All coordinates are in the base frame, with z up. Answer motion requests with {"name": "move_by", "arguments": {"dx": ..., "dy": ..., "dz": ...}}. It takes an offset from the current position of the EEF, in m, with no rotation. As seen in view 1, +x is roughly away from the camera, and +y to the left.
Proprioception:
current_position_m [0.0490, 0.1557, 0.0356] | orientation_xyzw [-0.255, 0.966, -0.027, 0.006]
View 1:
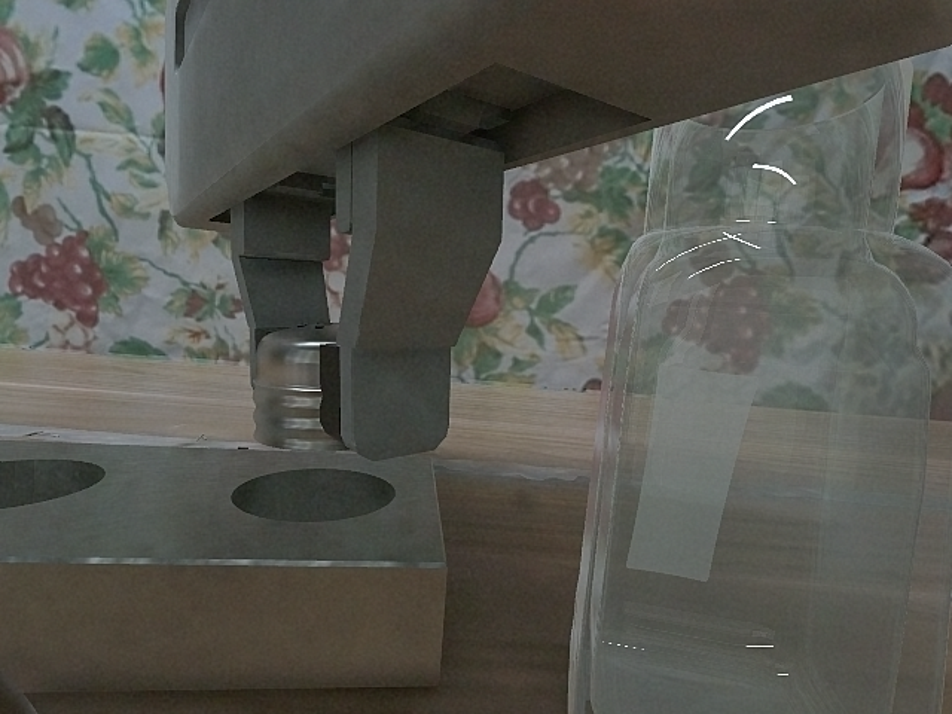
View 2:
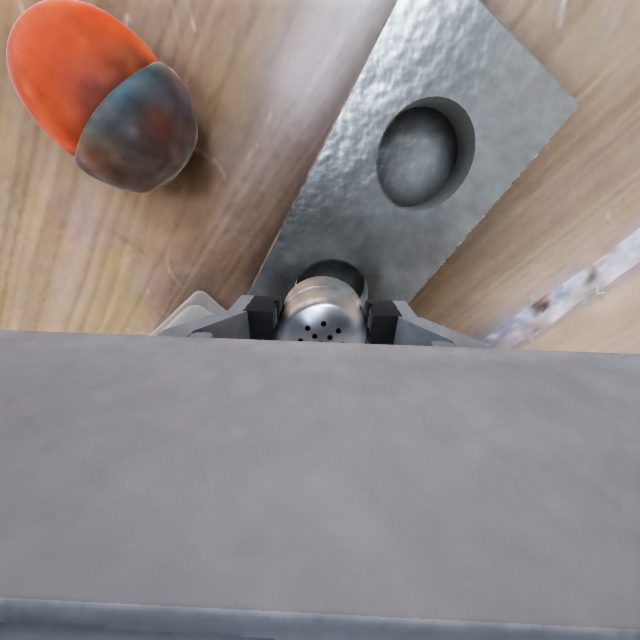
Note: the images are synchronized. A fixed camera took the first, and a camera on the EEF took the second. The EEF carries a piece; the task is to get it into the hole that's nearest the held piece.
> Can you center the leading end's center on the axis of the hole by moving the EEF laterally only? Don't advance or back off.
{"name": "move_by", "arguments": {"dx": 0.0016, "dy": 0.0038, "dz": 0.0000}}

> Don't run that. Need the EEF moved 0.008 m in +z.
{"name": "move_by", "arguments": {"dx": 0.0000, "dy": 0.0000, "dz": 0.0080}}
